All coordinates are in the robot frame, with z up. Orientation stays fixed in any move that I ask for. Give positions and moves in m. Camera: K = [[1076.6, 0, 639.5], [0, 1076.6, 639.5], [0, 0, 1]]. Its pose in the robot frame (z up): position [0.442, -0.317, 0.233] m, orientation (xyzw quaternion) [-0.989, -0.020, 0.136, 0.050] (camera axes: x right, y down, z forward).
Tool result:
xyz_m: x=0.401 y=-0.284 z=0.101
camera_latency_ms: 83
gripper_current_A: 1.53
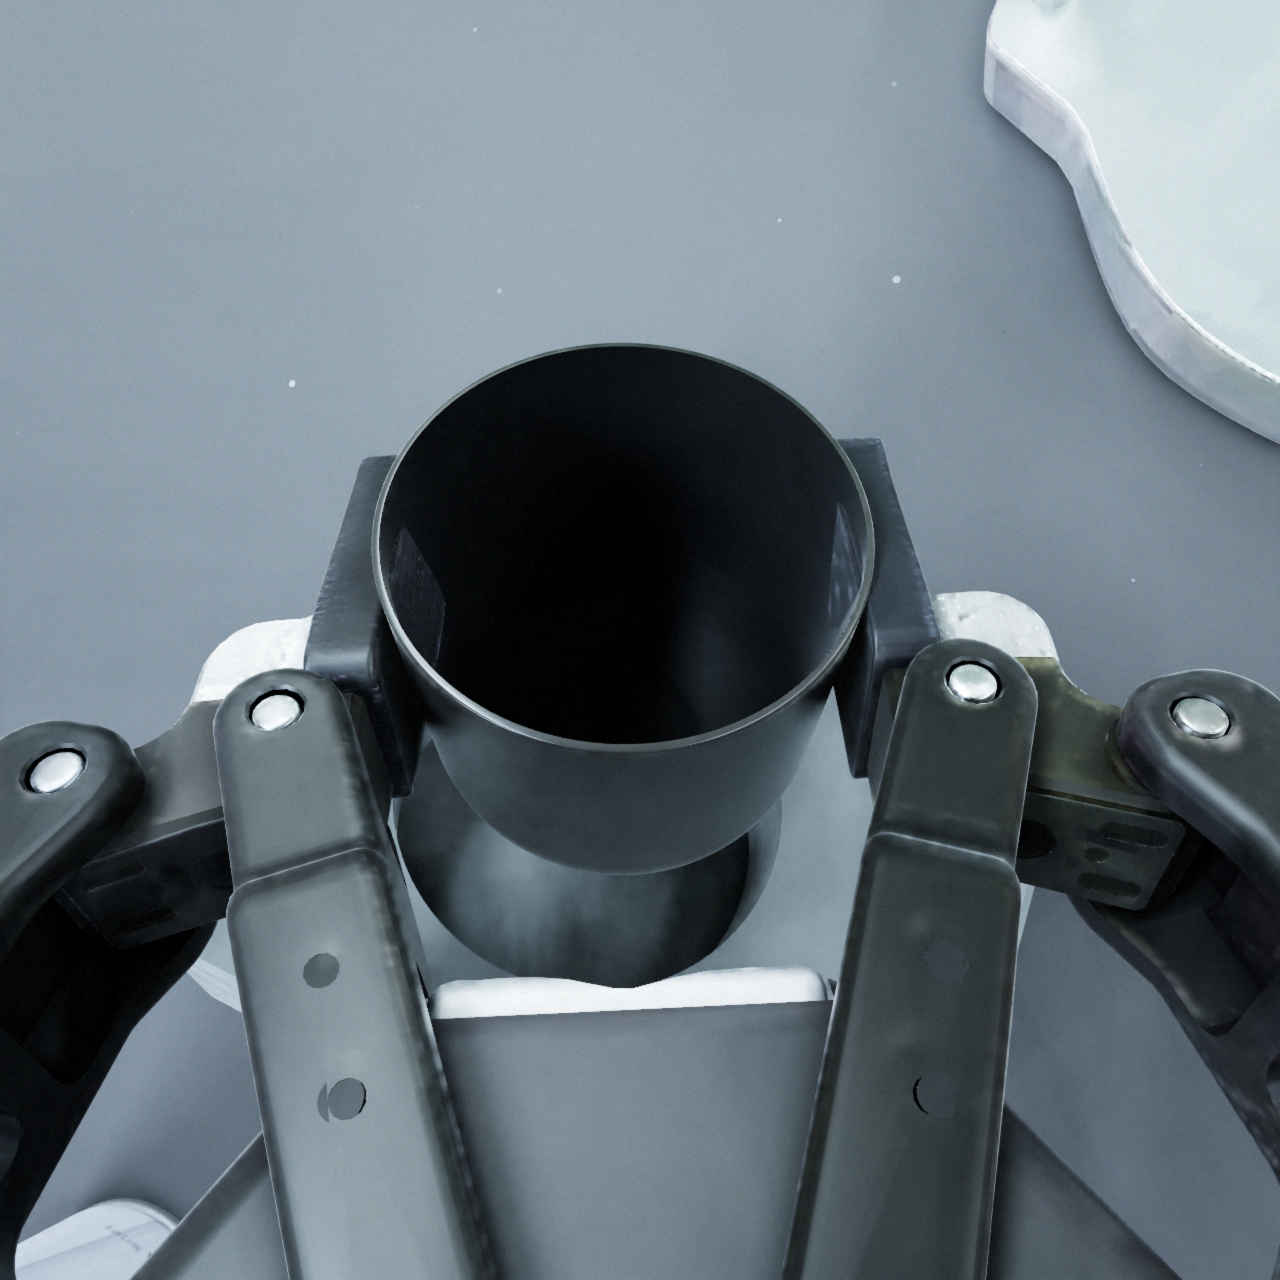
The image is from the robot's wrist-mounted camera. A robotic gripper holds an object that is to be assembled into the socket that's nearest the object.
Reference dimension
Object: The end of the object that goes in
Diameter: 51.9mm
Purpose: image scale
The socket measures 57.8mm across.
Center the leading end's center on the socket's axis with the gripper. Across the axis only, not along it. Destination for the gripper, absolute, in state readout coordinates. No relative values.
x=0.399 y=-0.290 z=0.105
